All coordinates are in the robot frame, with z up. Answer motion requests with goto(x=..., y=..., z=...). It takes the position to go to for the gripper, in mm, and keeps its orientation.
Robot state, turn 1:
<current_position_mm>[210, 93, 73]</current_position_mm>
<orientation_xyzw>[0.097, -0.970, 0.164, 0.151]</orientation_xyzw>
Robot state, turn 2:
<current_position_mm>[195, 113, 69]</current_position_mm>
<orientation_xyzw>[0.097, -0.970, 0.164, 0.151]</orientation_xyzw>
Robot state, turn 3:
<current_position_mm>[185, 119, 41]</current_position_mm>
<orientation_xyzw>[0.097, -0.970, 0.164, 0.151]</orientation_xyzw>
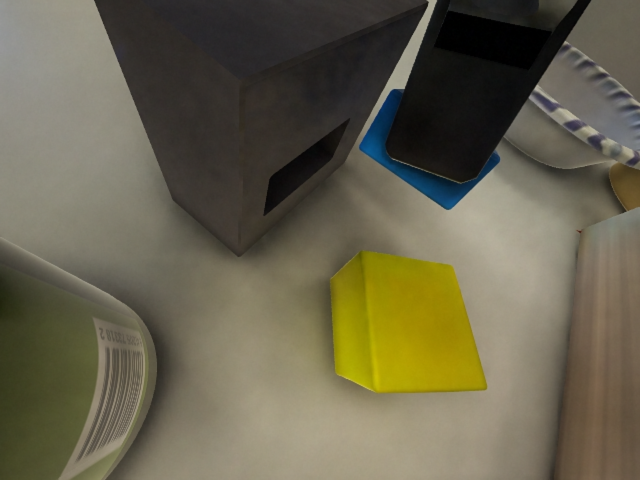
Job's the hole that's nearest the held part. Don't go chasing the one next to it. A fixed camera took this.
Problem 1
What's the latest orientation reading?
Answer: [0.097, -0.970, 0.164, 0.151]
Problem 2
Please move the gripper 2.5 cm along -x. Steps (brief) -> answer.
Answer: Now at [185, 119, 41]
Move by [-25, 0, 0]
x: 185 - 25 = 160
y: 119 + 0 = 119
z: 41 + 0 = 41
=> goto(x=160, y=119, z=41)
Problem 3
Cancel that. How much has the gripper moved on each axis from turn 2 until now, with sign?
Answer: [-10, 6, -28]
